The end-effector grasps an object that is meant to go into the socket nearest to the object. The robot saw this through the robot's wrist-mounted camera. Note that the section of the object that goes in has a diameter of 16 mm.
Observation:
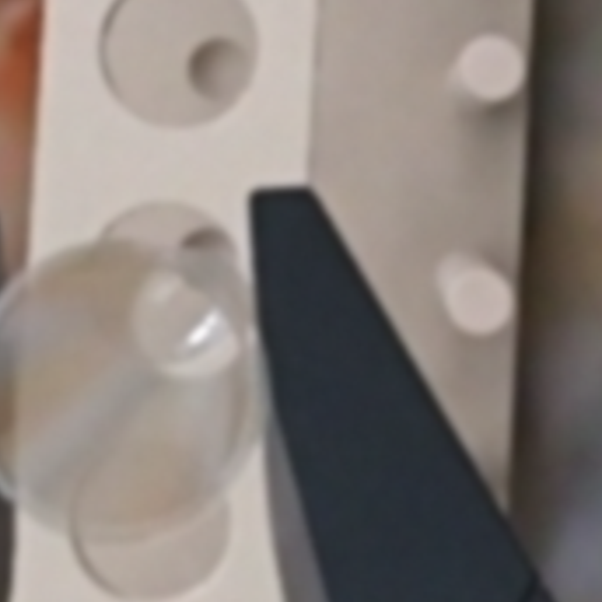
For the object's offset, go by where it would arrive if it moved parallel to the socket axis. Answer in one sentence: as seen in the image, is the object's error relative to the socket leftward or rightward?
Its error is rightward.
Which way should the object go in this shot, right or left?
It should go left.
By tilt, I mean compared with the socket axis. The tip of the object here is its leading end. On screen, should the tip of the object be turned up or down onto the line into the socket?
up
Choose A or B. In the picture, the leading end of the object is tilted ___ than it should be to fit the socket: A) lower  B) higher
A
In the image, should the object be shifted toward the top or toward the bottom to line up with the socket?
Toward the top
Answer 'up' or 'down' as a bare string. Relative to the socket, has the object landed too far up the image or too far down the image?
down
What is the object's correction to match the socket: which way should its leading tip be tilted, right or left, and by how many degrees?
Right, 3 degrees
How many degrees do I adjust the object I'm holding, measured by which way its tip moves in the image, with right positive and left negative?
3°
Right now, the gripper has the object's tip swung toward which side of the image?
Left
